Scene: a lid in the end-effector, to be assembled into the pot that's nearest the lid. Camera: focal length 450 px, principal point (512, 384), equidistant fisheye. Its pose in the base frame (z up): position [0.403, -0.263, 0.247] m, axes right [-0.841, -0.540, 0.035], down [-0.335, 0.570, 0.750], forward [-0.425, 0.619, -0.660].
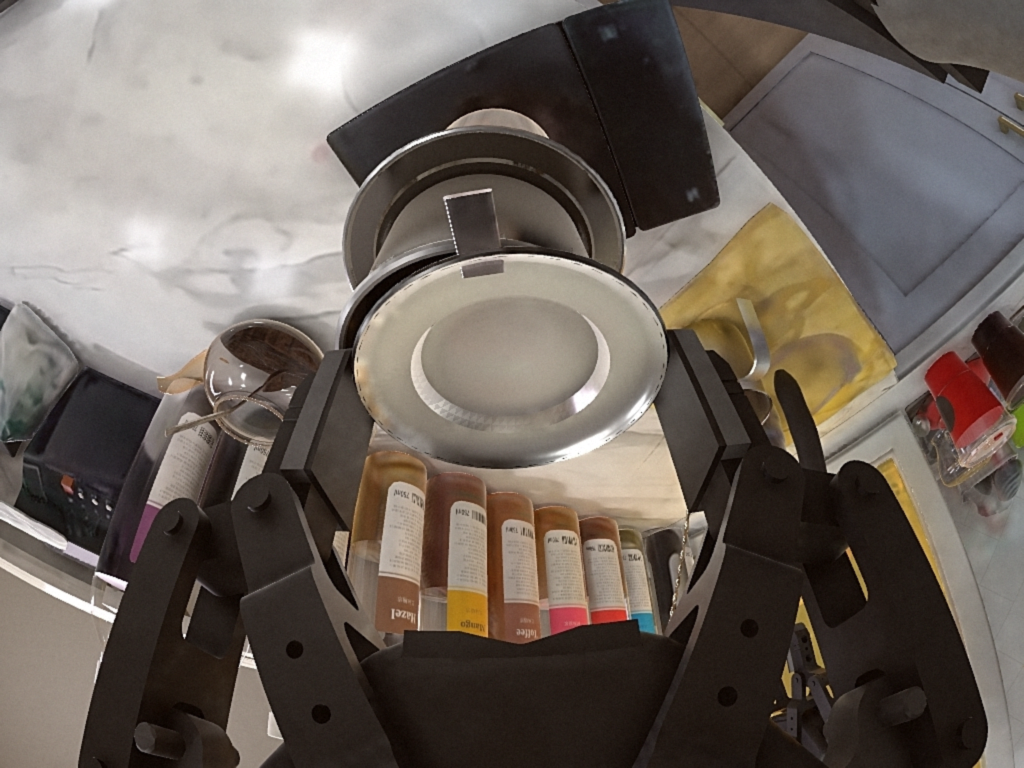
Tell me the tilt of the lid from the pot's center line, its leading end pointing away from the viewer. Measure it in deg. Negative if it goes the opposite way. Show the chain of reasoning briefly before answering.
If it were straight, the lid would be seen about 45° from end-on
It's seen about 46° from end-on
Its tail end leans 46 - 45 = 1° away from the viewer, so its leading end points toward the viewer
So: -1
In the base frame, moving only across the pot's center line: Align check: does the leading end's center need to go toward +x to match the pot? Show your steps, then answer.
Move to the right ≈ -6.9 mm, along [-0.85, -0.53, 0.00]
Move away from the viewer ≈ 6.0 mm, along [-0.53, 0.85, 0.00]
x: -6.9 × -0.85 + 6.0 × -0.53 = 2.7 mm
So: Yes
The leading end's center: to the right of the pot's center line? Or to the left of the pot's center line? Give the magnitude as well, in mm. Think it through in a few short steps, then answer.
Leading end at (509, 357), pot at (481, 371)
Gap along the axis ≈ 1.0 mm
Pushed straight in, it lands at (509, 354)
Its miss has a component of 28.2 px to the right
Scale that way ≈ 4.08 px/mm
Offset = 28.2 / 4.08 = 6.9 mm
So: Right, 6.9 mm
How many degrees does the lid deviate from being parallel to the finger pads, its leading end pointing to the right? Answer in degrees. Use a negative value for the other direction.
0
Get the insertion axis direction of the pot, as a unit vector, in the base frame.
[0.00, 0.00, -1.00]
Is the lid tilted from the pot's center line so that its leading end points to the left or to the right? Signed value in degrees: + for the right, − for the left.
0
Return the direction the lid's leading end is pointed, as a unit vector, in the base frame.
[0.01, 0.00, -1.00]
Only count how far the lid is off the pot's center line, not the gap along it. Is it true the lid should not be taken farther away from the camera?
No
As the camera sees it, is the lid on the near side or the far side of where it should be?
the near side
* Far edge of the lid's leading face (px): (508, 413)
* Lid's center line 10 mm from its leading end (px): (511, 389)
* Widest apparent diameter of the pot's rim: 277 px
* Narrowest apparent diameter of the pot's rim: 196 px
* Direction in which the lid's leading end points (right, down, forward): [-0.04, -0.76, 0.65]
